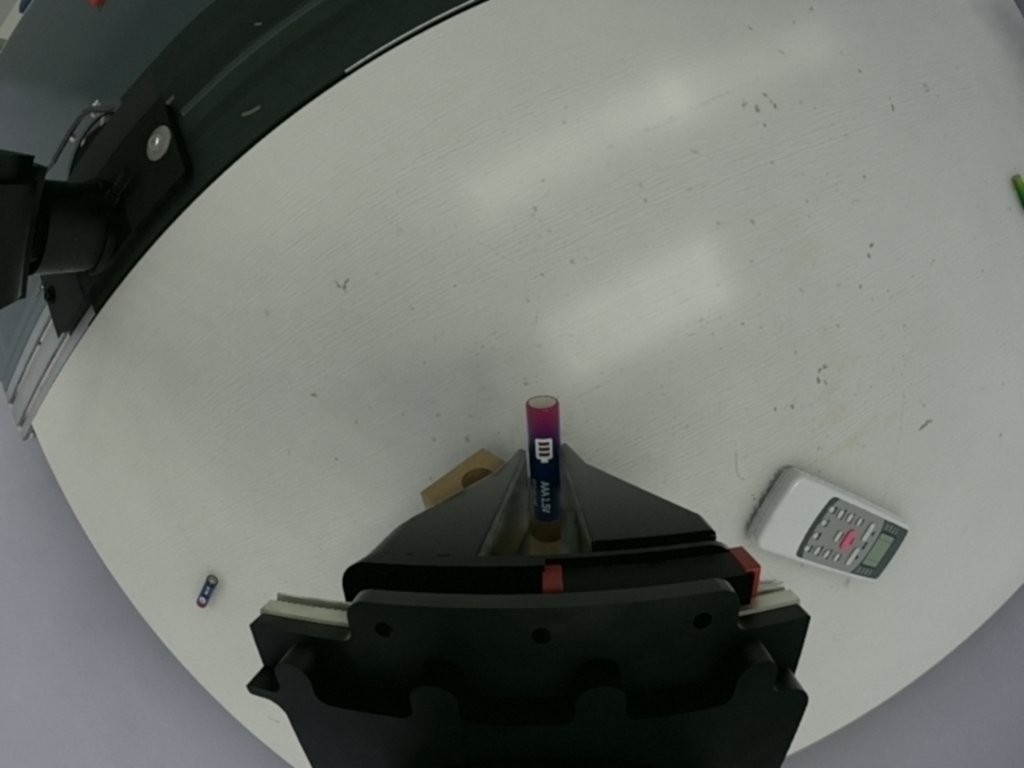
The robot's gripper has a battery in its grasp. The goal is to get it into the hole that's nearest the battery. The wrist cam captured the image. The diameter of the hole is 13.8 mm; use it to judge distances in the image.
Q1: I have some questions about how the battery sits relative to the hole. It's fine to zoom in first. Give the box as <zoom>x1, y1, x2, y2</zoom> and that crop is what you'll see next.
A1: <zoom>470, 440, 630, 600</zoom>
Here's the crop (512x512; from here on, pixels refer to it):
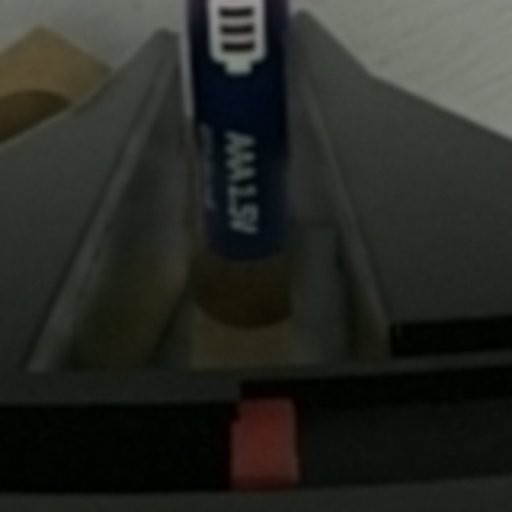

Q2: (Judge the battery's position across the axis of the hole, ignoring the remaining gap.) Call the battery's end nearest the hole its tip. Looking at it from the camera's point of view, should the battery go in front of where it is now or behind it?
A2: front

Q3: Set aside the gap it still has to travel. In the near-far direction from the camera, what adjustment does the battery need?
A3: Move it nearer the camera.

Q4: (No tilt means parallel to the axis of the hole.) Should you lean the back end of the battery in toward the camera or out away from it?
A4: toward
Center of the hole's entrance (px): (250, 278)
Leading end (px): (248, 243)
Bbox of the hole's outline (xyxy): [187, 230, 313, 329]
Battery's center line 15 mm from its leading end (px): (243, 133)
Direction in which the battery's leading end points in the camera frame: [0.08, 0.91, 0.41]
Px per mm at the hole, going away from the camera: 7.2
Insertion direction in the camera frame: [0.07, 0.82, 0.56]
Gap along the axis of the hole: 4.1 mm
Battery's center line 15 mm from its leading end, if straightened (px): (245, 151)
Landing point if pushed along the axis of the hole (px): (249, 266)
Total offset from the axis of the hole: 1.7 mm
